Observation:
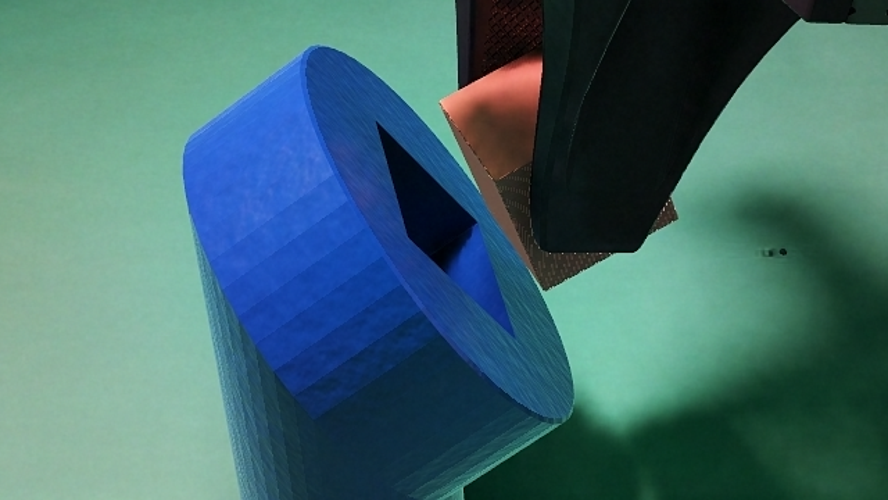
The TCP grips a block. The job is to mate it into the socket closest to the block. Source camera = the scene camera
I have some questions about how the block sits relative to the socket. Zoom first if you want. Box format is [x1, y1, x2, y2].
[200, 10, 620, 430]
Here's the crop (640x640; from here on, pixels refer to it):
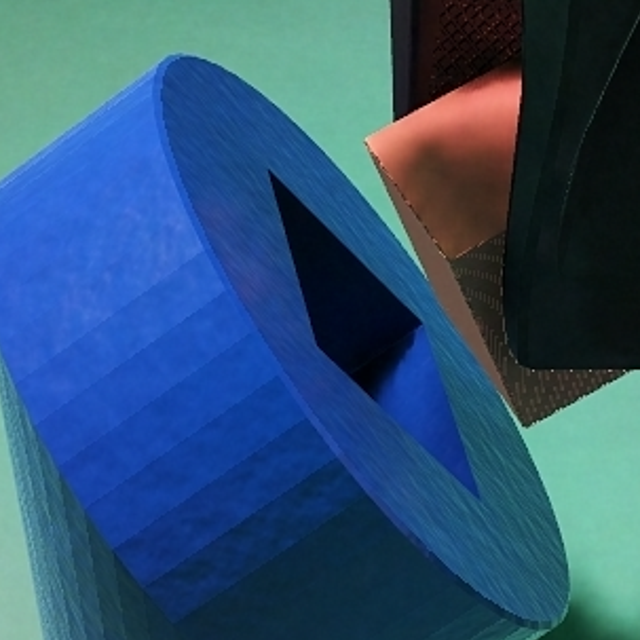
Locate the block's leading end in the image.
[442, 283]
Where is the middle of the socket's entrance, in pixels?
[373, 333]
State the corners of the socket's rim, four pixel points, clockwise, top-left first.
[266, 167], [423, 323], [482, 503], [316, 346]
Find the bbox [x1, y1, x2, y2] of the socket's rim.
[266, 167, 482, 503]
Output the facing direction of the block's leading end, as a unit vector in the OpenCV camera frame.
[-0.88, 0.48, -0.05]
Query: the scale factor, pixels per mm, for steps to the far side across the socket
2.0
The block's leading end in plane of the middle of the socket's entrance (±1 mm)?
No
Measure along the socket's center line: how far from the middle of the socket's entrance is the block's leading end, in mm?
10.3 mm
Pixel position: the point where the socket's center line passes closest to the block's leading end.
[439, 288]
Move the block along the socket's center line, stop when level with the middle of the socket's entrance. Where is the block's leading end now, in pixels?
[377, 328]
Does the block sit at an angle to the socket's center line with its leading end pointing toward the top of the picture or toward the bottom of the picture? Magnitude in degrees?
6° up
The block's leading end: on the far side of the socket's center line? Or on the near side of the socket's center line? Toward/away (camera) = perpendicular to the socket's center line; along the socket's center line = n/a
Far side
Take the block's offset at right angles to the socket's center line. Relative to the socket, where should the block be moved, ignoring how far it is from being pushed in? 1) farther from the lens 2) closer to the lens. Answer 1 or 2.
2
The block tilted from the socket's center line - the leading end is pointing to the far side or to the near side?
Near side
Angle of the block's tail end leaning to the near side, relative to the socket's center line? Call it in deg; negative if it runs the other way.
-18
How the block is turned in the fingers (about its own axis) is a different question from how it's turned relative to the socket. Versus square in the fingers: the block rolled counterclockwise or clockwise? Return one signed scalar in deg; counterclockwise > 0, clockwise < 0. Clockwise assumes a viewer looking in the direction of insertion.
1
